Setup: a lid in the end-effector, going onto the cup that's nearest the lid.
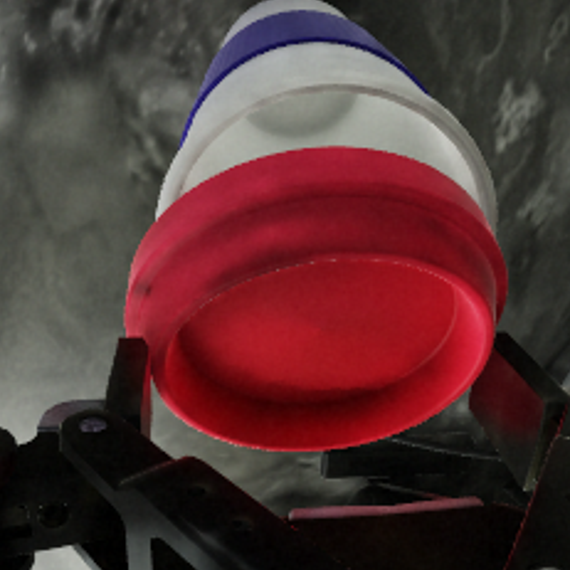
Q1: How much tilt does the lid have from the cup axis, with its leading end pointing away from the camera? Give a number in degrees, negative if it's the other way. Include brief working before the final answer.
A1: Leading end at x=315, y=293
20 mm back along its center line: x=325, y=360
If it were straight, that would be at x=322, y=344
The difference has a component of 17.8 px away from the camera
At about 3.42 px/mm, that's 17.8 / 3.42 = 5.2 mm
Its tail end leans asin(5.2 / 20) = 15° that way, so its leading end points towards the camera
Final answer: -15

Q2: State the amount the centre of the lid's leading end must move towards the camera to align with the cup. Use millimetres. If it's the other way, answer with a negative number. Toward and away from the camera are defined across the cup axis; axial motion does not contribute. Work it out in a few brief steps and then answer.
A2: Leading end at x=315, y=293, cup at x=330, y=245
Gap along the axis ≈ 12.6 mm
Pushed straight on, it lands at x=311, y=265
Its miss has a component of 16.8 px away from the camera
Scale that way ≈ 3.3 px/mm
Offset = 16.8 / 3.3 = 5.1 mm
Final answer: 5.1

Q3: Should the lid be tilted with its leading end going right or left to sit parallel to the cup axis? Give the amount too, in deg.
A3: 0°

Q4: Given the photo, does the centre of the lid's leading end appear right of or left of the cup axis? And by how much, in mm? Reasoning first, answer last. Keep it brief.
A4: Leading end at x=315, y=293, cup at x=330, y=245
Gap along the axis ≈ 12.6 mm
Pushed straight on, it lands at x=311, y=265
Its miss has a component of 22.1 px left
Scale that way ≈ 3.88 px/mm
Offset = 22.1 / 3.88 = 5.7 mm
Final answer: Left, 5.7 mm
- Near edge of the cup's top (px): x=301, y=78
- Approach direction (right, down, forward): [0.04, -0.51, 0.86]
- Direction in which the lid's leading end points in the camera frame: [-0.02, -0.71, 0.71]
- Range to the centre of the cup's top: 18.0 cm
